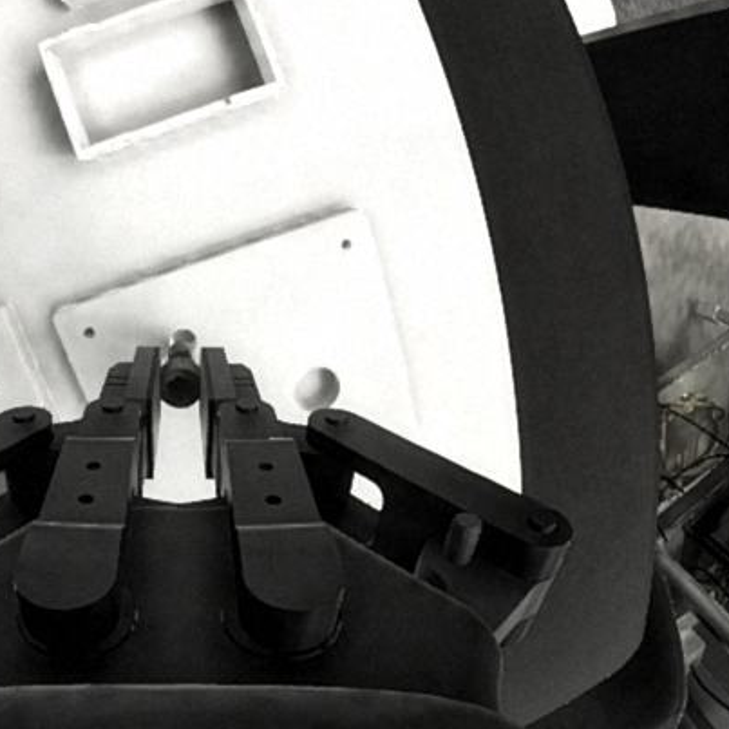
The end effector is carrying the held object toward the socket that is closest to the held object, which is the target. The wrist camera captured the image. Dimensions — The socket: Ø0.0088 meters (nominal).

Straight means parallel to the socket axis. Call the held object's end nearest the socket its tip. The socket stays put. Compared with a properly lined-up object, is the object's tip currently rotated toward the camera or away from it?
The tip is rotated 3° toward the camera.
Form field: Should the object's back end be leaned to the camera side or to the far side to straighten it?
The back end should be leaned 3° to the camera side.
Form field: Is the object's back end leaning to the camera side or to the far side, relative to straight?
The back end leans 3° to the far side.
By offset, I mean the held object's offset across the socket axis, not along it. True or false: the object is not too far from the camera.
False
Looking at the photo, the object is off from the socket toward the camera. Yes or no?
No
